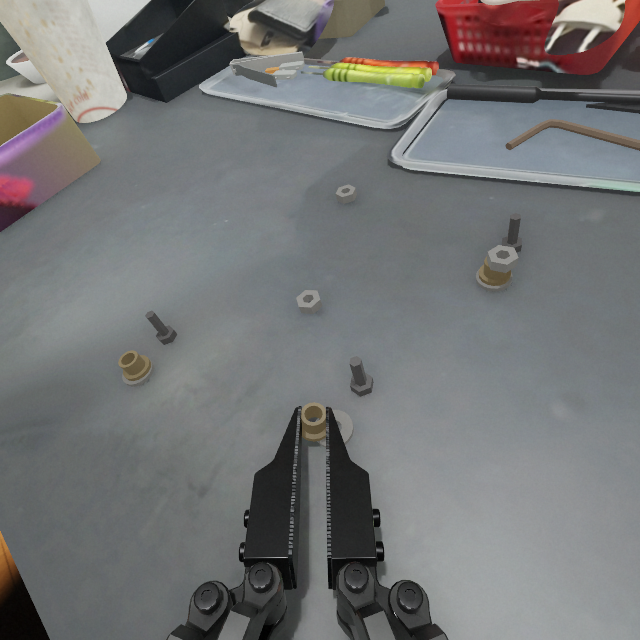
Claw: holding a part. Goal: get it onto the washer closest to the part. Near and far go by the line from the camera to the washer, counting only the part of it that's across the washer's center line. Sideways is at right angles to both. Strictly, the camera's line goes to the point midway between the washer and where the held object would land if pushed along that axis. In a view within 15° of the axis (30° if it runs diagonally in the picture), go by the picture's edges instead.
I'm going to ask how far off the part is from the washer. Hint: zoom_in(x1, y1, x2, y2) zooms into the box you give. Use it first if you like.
zoom_in(240, 360, 360, 480)
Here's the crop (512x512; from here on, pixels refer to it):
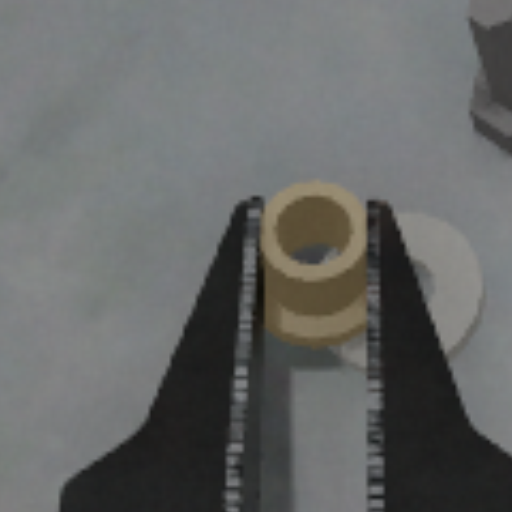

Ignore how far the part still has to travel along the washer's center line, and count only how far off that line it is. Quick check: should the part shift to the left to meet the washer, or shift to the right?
It should shift to the right.

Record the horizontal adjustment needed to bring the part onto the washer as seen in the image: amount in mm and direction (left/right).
6 mm right

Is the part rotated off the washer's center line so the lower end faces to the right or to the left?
Left

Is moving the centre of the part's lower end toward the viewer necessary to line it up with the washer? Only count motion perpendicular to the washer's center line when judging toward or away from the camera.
Yes

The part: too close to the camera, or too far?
Too far
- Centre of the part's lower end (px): (317, 277)
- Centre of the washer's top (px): (397, 289)
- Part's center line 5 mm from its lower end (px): (315, 251)
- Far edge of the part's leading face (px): (289, 216)
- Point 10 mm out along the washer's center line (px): (374, 239)
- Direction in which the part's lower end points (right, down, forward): [0.03, 0.66, 0.75]
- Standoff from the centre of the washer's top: 2 mm
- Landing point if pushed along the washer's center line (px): (322, 287)
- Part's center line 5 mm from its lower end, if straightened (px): (304, 253)
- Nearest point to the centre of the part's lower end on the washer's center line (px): (392, 280)
